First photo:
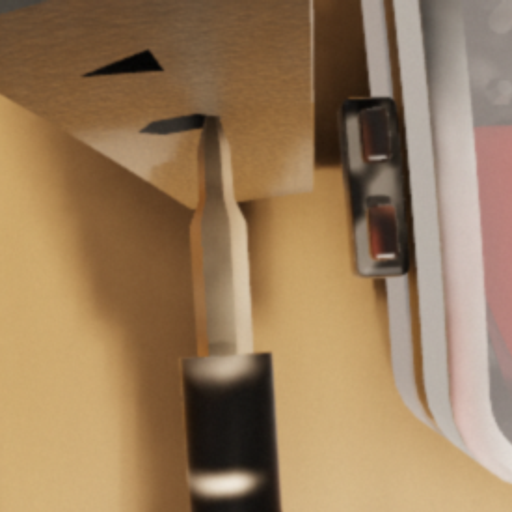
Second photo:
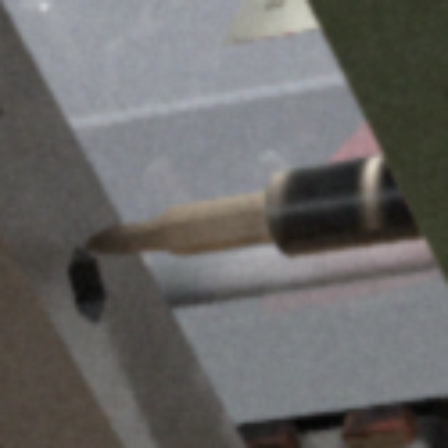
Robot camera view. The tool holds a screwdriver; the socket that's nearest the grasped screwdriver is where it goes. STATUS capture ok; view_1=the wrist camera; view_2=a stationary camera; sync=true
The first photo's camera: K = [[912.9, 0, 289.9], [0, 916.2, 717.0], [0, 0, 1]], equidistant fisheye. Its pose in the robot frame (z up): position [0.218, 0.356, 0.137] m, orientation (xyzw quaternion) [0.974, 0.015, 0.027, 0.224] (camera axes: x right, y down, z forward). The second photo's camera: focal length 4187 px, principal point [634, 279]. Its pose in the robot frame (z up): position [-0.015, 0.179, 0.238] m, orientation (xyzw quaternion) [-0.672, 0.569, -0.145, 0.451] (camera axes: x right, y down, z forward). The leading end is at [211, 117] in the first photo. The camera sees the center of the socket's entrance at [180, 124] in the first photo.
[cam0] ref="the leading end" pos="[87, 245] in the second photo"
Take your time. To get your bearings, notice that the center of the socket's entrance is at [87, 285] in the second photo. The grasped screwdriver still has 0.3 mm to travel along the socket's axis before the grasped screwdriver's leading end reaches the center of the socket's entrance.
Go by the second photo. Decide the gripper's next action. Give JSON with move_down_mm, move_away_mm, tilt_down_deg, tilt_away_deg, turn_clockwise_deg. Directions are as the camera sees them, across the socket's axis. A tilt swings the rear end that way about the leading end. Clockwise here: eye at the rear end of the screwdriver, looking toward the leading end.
{"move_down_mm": 3.2, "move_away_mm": -0.8, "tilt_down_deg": -2, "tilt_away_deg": 5, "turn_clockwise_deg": 0}
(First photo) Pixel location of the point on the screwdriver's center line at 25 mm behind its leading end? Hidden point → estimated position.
[230, 439]
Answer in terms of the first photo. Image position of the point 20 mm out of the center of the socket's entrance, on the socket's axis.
[218, 370]
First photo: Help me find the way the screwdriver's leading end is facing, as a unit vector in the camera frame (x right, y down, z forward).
[-0.05, -0.91, -0.42]
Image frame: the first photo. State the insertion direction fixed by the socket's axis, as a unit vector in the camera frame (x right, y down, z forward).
[-0.14, -0.89, -0.44]
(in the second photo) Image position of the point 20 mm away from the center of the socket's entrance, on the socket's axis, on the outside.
[311, 243]
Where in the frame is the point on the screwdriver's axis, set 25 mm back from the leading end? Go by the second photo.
[358, 203]
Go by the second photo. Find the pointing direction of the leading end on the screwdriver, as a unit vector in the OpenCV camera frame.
[-0.91, 0.13, 0.39]
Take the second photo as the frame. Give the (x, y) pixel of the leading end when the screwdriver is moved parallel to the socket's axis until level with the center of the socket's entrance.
[84, 246]
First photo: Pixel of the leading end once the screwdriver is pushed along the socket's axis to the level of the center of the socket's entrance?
[211, 113]
